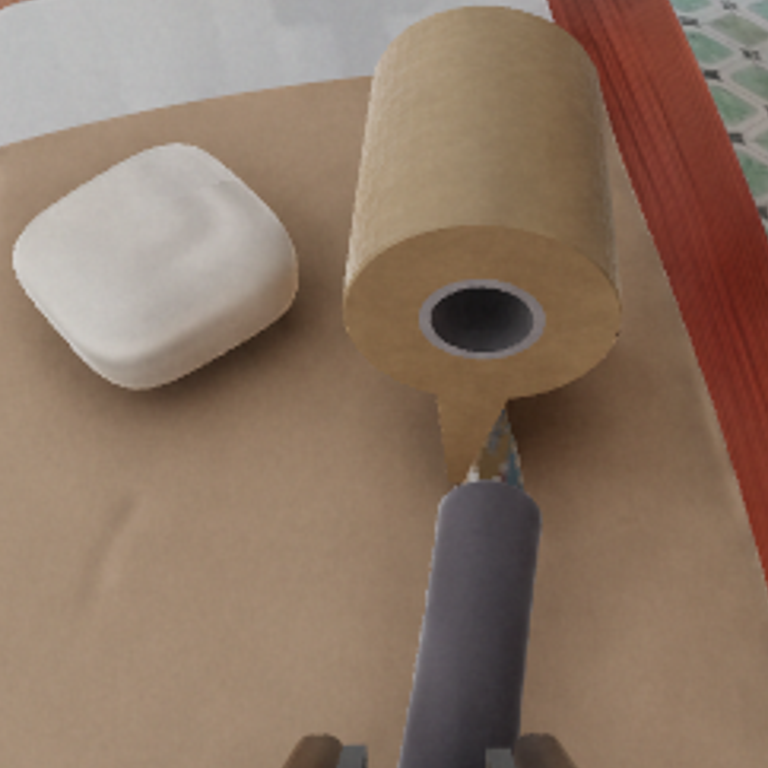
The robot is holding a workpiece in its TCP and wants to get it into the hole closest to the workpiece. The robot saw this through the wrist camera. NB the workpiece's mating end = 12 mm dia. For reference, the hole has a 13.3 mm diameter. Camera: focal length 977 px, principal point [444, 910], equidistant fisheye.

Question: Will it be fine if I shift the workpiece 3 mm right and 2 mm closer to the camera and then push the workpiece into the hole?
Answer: Not yet. That move goes the wrong way. Tilt the workpiece's back end 5.0° right and 6.6° farther from the camera, pivoting on its leading end. Shift the workpiece 3 mm left and 2 mm closer to the camera. Then push it straight in.
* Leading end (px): [504, 410]
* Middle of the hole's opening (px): [481, 321]
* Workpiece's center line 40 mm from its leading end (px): [468, 687]
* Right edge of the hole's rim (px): [533, 322]
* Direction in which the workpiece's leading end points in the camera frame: [0.12, -0.96, 0.24]
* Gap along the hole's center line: 14 mm
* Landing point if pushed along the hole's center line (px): [504, 330]
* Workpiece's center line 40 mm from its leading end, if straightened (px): [500, 707]
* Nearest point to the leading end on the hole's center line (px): [480, 401]
